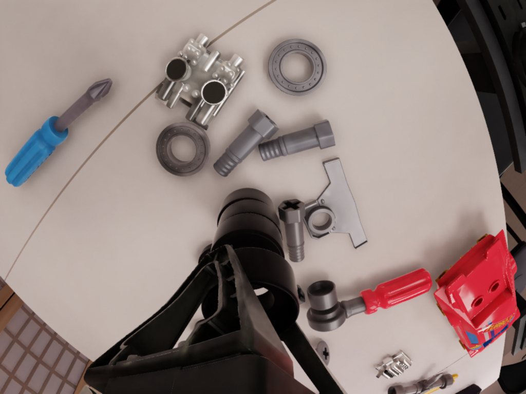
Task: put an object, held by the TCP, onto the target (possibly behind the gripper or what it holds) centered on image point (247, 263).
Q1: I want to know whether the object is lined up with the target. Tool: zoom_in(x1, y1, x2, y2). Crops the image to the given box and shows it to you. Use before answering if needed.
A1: zoom_in(190, 180, 340, 330)
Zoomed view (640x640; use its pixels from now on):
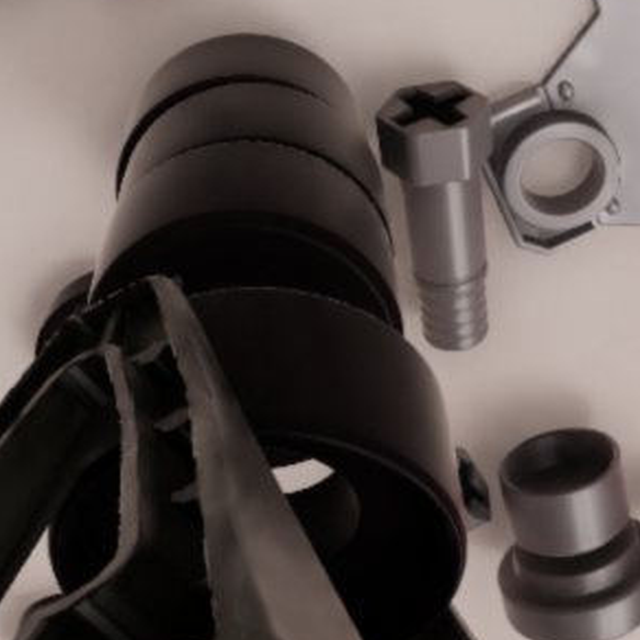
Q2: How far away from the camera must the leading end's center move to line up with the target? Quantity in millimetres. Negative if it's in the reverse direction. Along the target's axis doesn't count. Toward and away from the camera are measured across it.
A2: 5
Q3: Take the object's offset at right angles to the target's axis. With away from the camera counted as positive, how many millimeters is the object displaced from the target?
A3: -5 mm
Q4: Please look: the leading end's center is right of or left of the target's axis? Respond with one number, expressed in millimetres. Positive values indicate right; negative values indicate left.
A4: 2
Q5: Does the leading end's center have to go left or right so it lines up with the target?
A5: left
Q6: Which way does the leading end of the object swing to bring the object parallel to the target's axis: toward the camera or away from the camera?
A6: away
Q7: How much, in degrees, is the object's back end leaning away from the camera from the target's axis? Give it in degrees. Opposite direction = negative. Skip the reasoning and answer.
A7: 5
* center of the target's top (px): [243, 357]
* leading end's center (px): [260, 424]
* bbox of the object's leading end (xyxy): [77, 280, 444, 541]
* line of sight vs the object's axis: 44°
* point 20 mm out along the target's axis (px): [239, 451]
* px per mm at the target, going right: 7.3
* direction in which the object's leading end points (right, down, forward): [-0.02, -0.45, 0.89]
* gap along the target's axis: 20 mm
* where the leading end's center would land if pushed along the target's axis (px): [261, 330]
